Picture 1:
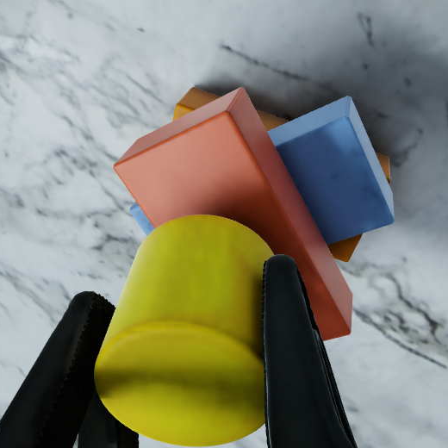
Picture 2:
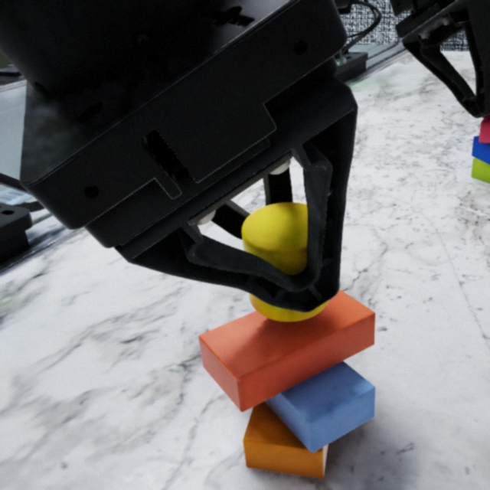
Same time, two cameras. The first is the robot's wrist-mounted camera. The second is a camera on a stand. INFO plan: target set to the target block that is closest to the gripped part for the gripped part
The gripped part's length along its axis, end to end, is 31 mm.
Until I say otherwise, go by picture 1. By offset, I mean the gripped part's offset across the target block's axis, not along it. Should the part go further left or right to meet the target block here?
right
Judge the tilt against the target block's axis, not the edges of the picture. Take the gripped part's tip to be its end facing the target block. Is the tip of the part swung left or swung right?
It's swung left.
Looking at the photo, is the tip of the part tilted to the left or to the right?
To the left.
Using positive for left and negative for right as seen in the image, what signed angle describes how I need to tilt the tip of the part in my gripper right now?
-8°
